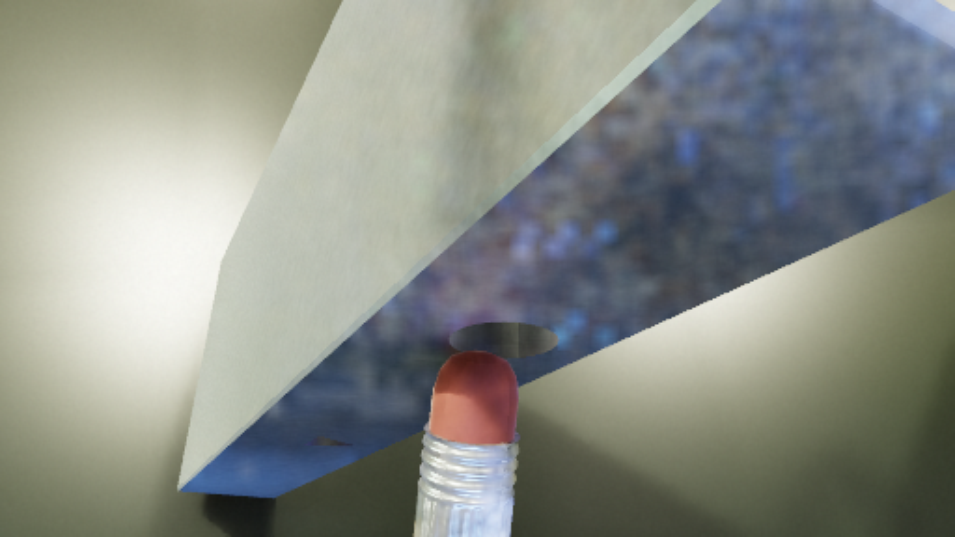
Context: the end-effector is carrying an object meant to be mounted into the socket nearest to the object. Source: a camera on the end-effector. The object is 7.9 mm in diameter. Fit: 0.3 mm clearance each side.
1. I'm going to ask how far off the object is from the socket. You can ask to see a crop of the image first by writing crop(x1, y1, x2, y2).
crop(310, 237, 610, 537)
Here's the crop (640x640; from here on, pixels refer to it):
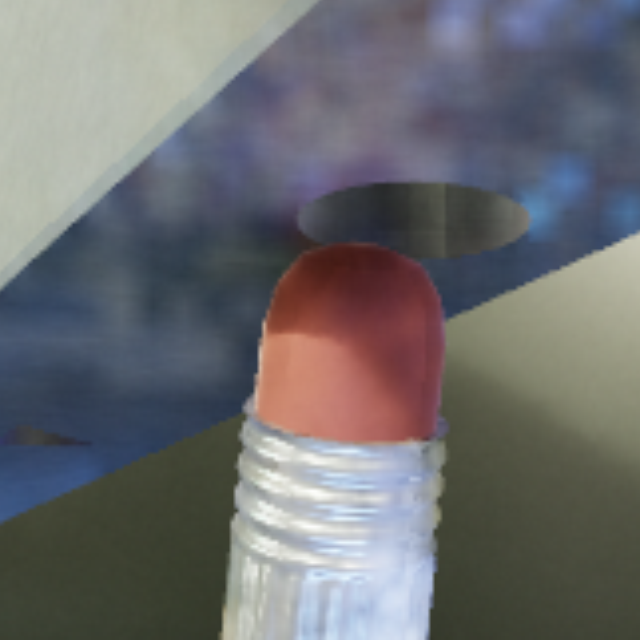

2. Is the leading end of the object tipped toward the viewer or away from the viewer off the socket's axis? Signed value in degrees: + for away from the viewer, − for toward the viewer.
-26.9

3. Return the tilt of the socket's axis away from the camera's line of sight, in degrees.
70.7°

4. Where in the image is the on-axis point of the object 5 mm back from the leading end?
[349, 382]

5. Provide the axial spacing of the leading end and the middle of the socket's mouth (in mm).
1 mm

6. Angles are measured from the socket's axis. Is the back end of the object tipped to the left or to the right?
left

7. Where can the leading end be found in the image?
[363, 246]

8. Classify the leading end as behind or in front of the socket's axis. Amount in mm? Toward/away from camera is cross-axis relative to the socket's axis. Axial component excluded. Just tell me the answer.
Behind, 1 mm

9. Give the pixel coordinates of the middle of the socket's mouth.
[413, 223]

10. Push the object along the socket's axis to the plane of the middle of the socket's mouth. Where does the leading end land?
[364, 227]

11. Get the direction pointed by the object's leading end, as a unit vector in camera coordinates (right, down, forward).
[0.10, -0.99, -0.03]
